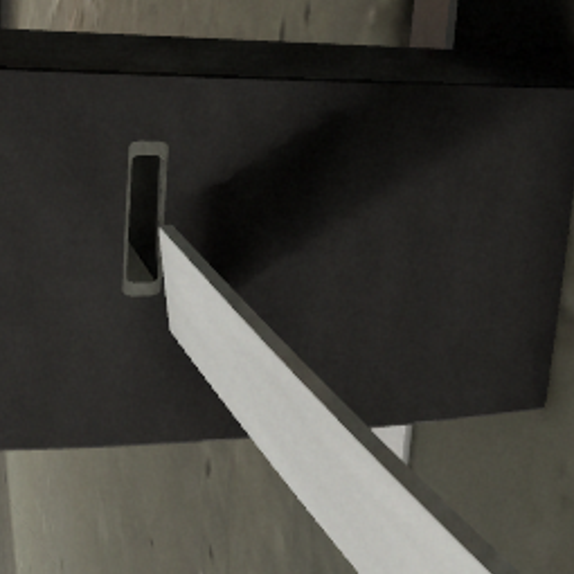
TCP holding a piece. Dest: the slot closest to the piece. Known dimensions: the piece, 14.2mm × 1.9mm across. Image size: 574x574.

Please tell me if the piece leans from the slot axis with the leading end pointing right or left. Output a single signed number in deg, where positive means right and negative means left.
-2

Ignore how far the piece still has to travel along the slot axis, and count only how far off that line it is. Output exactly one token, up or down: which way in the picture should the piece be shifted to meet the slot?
up

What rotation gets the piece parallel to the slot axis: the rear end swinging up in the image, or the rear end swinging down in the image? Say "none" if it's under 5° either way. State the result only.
none

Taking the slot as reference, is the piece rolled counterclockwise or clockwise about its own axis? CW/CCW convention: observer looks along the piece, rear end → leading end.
counterclockwise

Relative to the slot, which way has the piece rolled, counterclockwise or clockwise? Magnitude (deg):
9° counterclockwise

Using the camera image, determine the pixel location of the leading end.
(171, 279)

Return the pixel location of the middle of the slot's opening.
(144, 219)

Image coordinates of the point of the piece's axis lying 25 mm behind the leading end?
(235, 355)

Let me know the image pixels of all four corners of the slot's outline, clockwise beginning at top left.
(132, 154), (164, 155), (157, 282), (126, 282)

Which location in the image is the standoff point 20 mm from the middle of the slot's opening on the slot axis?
(184, 271)

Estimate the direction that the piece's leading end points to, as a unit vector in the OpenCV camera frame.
[-0.45, -0.13, 0.88]

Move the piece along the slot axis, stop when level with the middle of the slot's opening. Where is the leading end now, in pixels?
(167, 273)

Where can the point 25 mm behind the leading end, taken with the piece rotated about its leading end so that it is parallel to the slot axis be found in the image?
(228, 355)
